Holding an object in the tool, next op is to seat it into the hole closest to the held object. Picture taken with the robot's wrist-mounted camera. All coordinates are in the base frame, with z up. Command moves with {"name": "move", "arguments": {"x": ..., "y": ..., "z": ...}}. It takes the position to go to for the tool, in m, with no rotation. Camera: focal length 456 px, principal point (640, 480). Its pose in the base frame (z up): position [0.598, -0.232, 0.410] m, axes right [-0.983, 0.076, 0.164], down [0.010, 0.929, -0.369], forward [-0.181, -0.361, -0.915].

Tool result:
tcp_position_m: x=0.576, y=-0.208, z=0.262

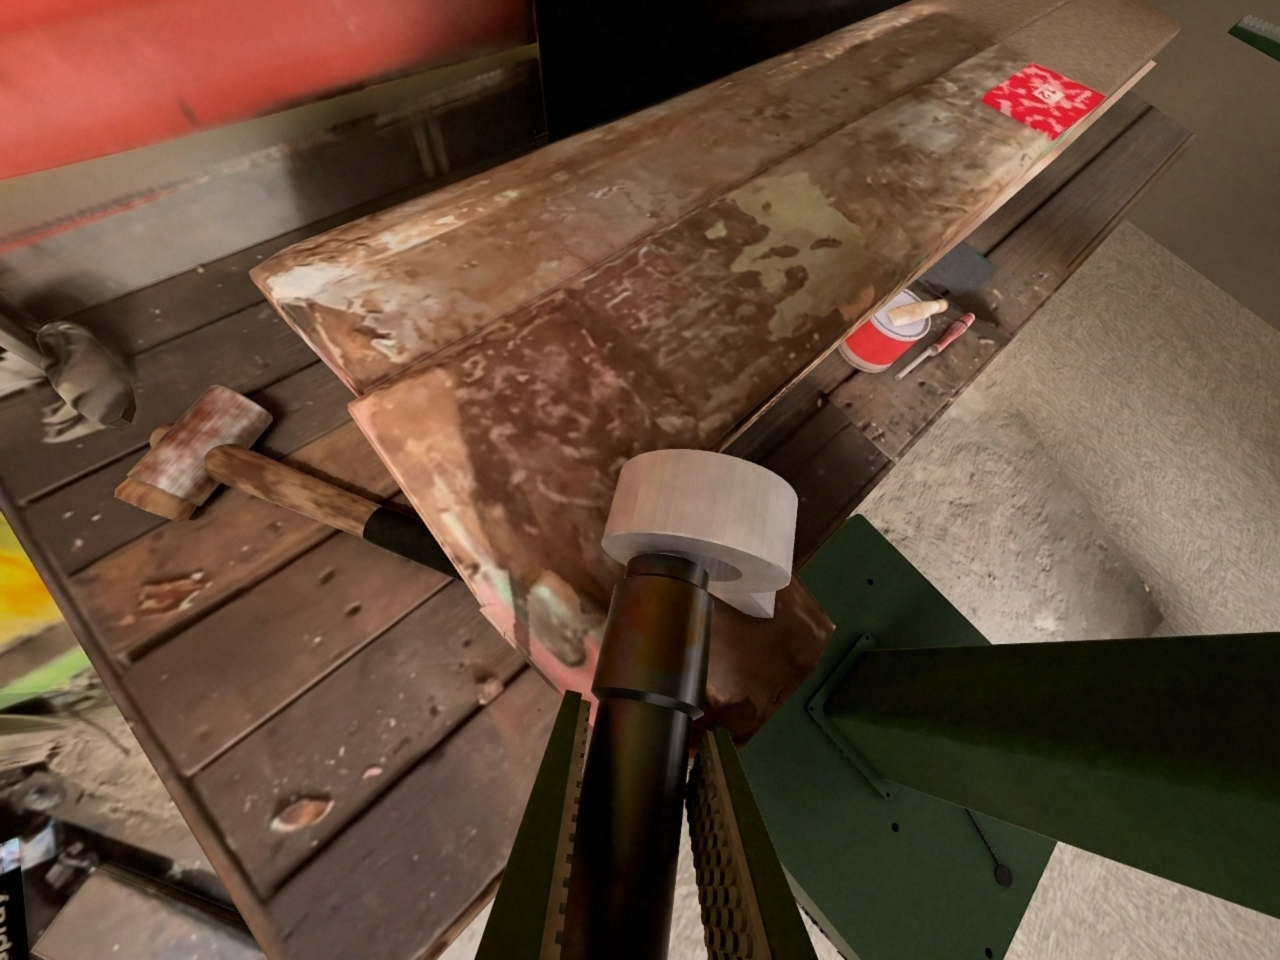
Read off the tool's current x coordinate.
0.576
